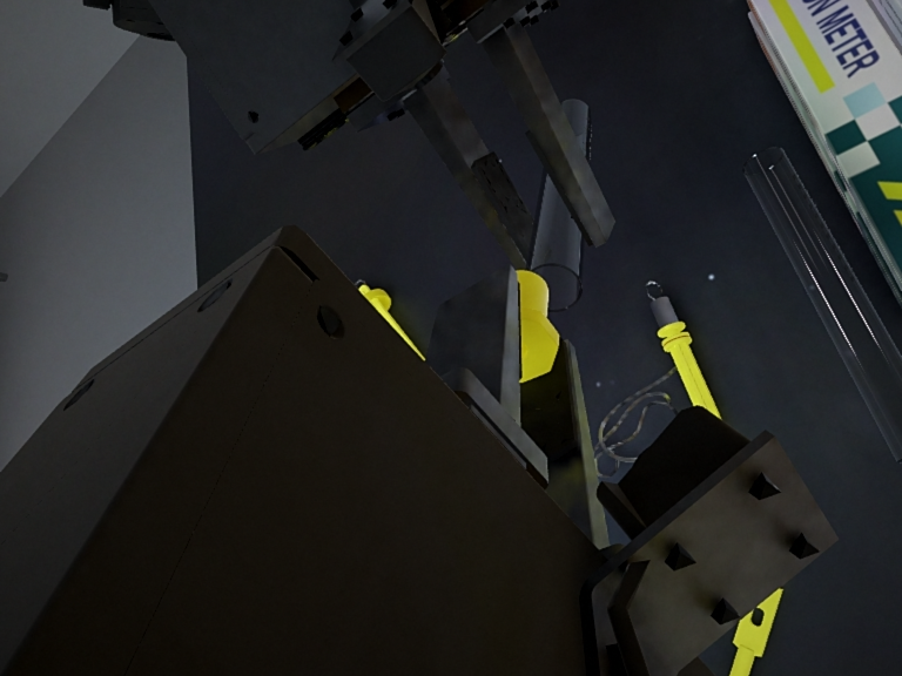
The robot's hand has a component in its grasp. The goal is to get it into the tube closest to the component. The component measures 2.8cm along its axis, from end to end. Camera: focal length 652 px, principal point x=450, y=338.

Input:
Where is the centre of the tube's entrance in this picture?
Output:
x=552, y=289

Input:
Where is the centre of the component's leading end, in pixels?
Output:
x=522, y=291

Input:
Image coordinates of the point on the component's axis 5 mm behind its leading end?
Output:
x=521, y=300

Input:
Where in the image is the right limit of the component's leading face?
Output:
x=548, y=294

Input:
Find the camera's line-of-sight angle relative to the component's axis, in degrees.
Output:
35.6

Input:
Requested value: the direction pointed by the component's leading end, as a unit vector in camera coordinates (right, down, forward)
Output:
[0.17, -0.63, 0.76]

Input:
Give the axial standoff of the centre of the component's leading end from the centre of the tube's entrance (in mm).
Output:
5.7

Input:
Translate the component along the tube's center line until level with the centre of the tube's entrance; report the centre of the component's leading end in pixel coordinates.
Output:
x=524, y=280

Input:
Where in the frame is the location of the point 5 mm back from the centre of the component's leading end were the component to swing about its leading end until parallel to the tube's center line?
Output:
x=520, y=300

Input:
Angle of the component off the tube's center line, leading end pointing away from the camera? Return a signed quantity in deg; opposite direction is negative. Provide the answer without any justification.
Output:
0.3

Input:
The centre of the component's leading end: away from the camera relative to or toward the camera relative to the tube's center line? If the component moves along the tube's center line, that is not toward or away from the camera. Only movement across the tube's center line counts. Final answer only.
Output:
Toward

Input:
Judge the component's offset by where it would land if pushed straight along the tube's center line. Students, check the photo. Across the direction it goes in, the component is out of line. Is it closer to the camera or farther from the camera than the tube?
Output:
Closer

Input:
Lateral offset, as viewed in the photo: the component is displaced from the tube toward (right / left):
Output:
Left

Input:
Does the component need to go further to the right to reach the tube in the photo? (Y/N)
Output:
Y

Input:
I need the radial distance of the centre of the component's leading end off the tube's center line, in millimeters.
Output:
9.2
